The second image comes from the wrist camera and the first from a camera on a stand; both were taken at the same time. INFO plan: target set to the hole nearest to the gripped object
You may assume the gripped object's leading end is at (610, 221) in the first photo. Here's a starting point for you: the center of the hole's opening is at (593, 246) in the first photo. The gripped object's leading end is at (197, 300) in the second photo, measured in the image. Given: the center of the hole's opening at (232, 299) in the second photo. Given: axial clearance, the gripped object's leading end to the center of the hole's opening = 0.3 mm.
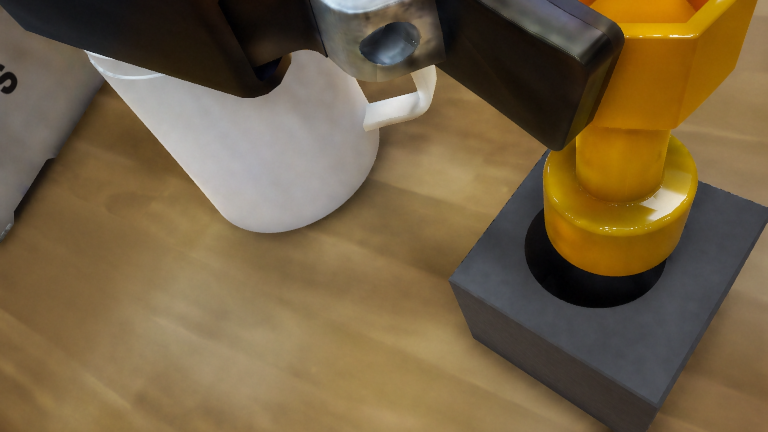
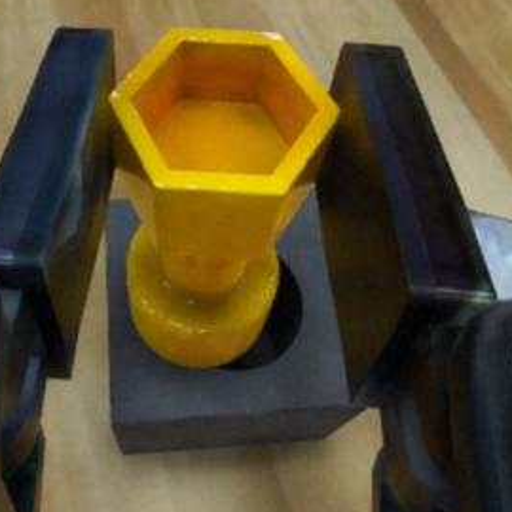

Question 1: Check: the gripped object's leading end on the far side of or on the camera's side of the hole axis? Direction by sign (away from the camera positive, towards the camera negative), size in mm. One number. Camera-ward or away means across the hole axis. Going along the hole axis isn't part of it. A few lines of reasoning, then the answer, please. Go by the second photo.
The second photo: leading end at (197, 300), hole at (232, 299)
The first photo: leading end at (610, 221), hole at (593, 246)
Let g be the gap along the axis, d the offset away from the second photo's camera, and s the offset to the right in the second photo
s ≈ -7.2 mm
In the second photo it looks -2.5 mm out along the axis: 0.37 g + 0.93 d + 0.07 s = -2.5
In the first photo it looks 6.0 mm out along the axis: 0.47 g - 0.62 d - 0.63 s = 6.0
Solving: g = 0.2 mm, d = -2.2 mm
Final answer: -2.2

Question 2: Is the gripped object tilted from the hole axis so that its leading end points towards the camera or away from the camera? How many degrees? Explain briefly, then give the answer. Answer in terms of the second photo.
If it were straight, the gripped object would be seen about 21° from end-on
It's seen about 21° from end-on
Its rear end leans 21 - 21 = 0°
Final answer: 0°

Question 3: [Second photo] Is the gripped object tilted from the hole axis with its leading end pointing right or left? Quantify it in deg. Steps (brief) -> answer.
Leading end at (197, 300)
50 mm back along its center line: (213, 176)
If it were straight, that would be at (215, 177)
The difference has a component of 1.8 px left
At about 6.91 px/mm, that's 1.8 / 6.91 = 0.3 mm
Its rear end leans asin(0.3 / 50) = 0° that way
Final answer: 0°

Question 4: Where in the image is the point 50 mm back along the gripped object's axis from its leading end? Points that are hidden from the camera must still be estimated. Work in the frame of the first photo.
(630, 61)

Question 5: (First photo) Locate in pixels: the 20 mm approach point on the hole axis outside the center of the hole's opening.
(595, 199)

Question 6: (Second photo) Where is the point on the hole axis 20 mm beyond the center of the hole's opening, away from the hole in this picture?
(243, 261)

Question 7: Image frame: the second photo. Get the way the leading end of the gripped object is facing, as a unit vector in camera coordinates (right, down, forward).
[0.01, 0.55, 0.84]

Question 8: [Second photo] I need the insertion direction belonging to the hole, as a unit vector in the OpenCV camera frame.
[0.01, 0.54, 0.84]

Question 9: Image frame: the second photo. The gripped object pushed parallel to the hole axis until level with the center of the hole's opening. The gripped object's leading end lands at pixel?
(197, 300)

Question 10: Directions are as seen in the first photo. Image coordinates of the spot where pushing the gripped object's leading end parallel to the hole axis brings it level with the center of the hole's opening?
(610, 221)
